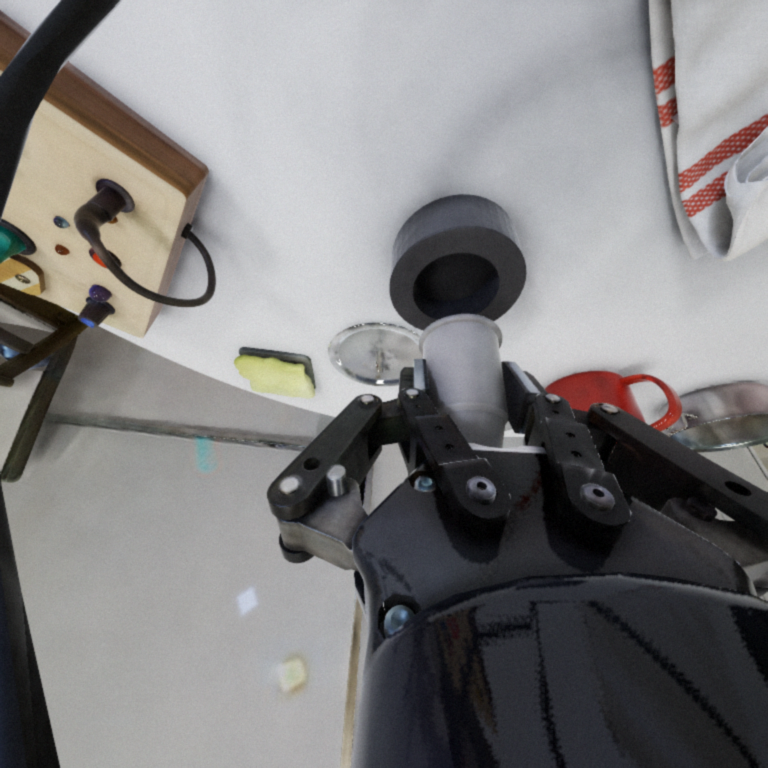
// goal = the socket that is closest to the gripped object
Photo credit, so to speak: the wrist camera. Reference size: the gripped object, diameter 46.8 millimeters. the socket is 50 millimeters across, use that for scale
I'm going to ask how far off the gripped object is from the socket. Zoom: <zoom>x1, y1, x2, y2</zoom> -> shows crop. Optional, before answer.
<zoom>250, 170, 590, 510</zoom>
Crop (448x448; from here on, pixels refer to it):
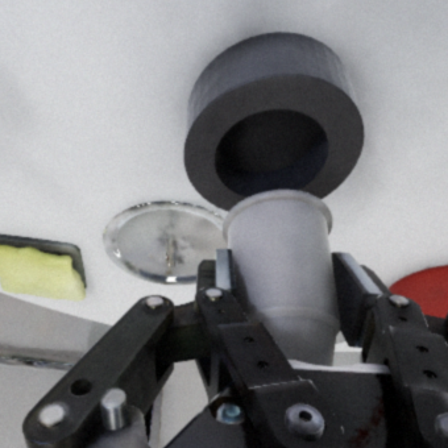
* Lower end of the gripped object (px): (275, 225)
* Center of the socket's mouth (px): (269, 159)
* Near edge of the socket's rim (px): (265, 110)
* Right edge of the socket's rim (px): (328, 149)
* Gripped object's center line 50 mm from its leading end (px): (284, 329)
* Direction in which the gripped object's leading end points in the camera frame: [0.07, -0.85, 0.52]
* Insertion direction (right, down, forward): [0.06, -0.85, 0.53]
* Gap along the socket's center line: 27.8 mm
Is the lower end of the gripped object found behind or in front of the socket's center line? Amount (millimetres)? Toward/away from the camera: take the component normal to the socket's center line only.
Behind, 13.0 mm
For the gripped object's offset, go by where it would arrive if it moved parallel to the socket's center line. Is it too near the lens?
No
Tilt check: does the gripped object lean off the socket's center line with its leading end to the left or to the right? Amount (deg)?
0 deg
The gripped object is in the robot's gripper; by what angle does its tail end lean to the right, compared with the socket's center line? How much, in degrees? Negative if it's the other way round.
0
